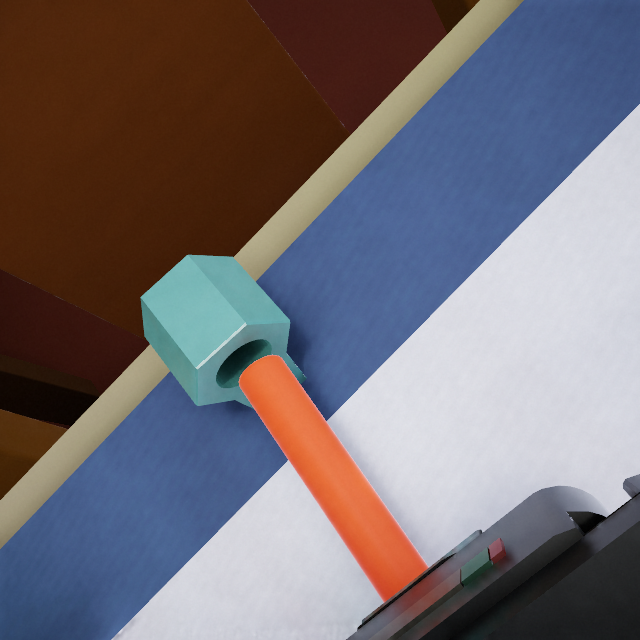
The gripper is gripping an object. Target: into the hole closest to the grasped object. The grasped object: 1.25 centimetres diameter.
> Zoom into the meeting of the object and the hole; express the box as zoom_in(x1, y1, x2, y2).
zoom_in(120, 280, 390, 550)
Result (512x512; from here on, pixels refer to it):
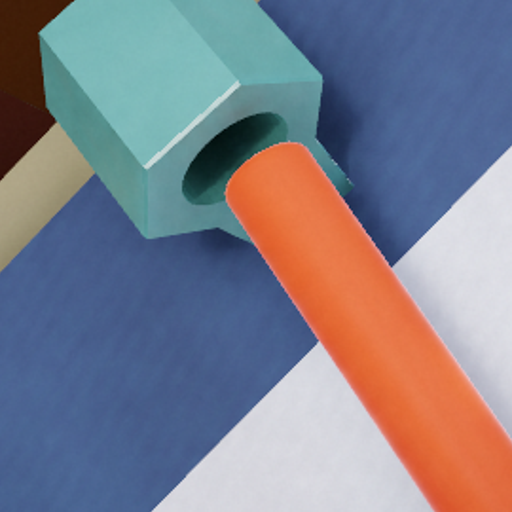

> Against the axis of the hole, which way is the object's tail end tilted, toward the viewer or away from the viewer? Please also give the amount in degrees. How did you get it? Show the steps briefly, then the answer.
If it were straight, the object would be seen about 63° from end-on
It's seen about 65° from end-on
Its tail end leans 65 - 63 = 2° away from the viewer, so its leading end points toward the viewer
Answer: away, 2 degrees

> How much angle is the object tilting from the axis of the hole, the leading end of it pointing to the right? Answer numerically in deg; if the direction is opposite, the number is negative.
5

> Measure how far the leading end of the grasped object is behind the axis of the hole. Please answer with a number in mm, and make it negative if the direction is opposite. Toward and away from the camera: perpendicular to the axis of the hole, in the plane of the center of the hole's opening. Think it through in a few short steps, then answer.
Leading end at x=263, y=170, hole at x=235, y=159
Gap along the axis ≈ 5.8 mm
Pushed straight in, it lands at x=238, y=140
Its miss has a component of 13.0 px toward the viewer
Scale that way ≈ 3.6 px/mm
Offset = 13.0 / 3.6 = 3.6 mm
Answer: -3.6
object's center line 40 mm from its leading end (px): x=436, y=422
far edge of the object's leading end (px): x=276, y=185
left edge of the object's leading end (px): x=224, y=198
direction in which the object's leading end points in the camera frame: [-0.55, -0.72, 0.42]
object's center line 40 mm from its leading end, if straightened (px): x=456, y=402
